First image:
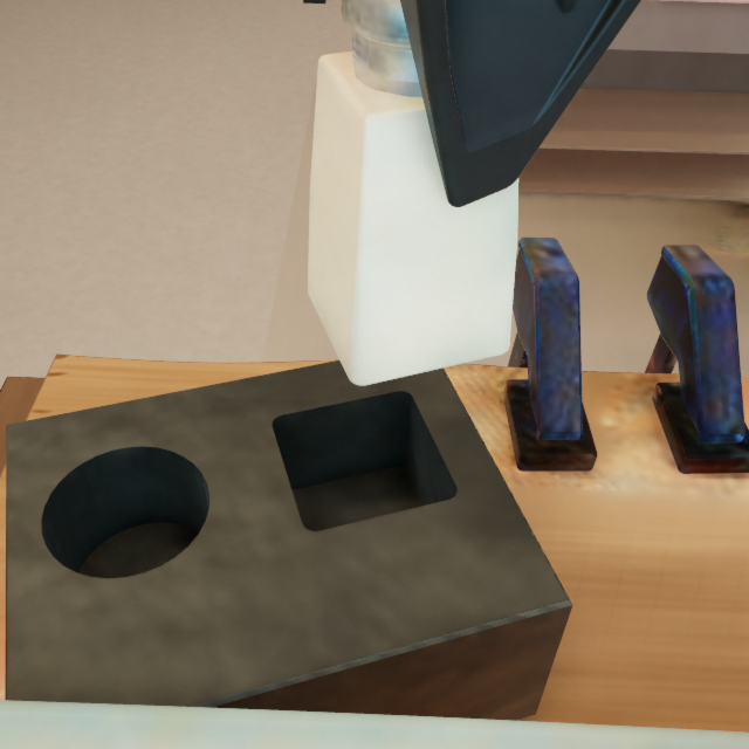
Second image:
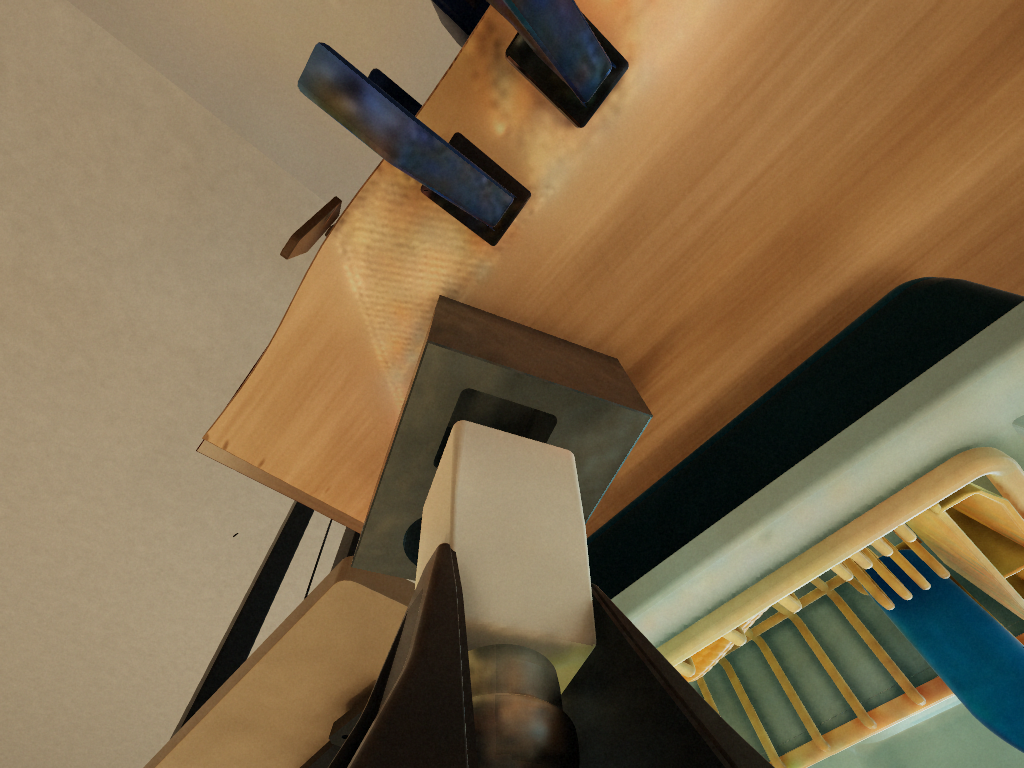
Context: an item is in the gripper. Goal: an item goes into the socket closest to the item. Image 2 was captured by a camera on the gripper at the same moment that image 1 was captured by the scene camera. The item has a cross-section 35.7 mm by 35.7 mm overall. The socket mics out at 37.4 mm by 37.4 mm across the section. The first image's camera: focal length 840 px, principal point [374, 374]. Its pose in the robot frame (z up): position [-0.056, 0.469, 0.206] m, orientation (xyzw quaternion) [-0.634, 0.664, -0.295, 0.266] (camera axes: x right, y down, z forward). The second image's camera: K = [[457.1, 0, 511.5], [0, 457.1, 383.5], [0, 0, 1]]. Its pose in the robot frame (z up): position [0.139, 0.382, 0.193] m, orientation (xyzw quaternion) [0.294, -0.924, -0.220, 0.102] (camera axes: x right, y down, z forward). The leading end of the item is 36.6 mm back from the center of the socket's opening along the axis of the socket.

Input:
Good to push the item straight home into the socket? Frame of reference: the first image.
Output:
No. Move the item 8.8 mm left and 7.7 mm towards the camera. Then push it straight in.
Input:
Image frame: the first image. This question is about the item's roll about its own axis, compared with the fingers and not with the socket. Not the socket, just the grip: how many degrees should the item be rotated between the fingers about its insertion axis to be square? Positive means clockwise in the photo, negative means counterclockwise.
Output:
2°
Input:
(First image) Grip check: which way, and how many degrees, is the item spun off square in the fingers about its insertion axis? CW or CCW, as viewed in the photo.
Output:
CCW 2°
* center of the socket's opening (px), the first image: [361, 455]
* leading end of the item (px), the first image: [404, 320]
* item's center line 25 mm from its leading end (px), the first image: [409, 223]
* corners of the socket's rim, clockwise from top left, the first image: [269, 417], [408, 389], [461, 496], [305, 534]
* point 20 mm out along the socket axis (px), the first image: [362, 397]
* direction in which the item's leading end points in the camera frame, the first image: [-0.01, 0.74, 0.67]
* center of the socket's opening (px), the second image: [494, 442]
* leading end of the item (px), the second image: [496, 481]
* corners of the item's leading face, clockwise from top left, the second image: [456, 415], [577, 450], [531, 538], [421, 511]
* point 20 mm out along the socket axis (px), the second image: [495, 476]
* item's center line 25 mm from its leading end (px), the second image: [497, 548]
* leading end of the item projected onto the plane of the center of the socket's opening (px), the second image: [493, 415]
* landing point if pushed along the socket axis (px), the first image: [398, 433]
